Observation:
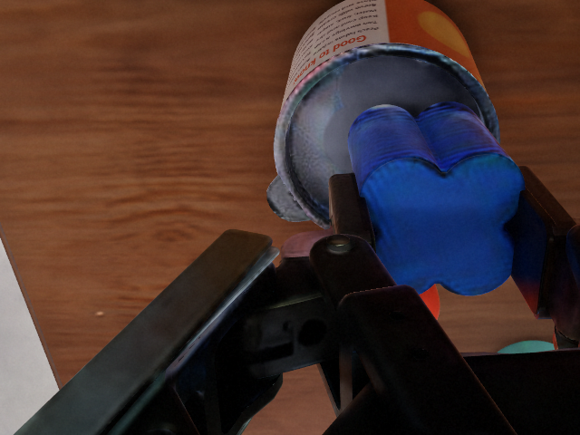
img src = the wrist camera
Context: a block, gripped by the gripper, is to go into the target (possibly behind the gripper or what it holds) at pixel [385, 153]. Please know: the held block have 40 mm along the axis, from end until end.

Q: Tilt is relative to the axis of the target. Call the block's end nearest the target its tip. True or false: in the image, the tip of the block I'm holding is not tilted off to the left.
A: False
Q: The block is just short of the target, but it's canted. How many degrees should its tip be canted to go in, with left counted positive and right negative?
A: -6°
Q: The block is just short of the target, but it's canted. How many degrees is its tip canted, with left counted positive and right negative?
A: +6°
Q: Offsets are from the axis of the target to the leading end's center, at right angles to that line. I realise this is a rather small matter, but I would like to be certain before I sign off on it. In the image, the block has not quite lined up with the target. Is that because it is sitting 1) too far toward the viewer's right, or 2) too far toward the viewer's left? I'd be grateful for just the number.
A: 1
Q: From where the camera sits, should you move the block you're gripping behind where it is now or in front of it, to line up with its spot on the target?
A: In front
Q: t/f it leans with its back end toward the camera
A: true
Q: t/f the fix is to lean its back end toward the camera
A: false
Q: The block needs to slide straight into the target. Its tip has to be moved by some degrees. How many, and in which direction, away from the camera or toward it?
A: 6 degrees, toward the camera.
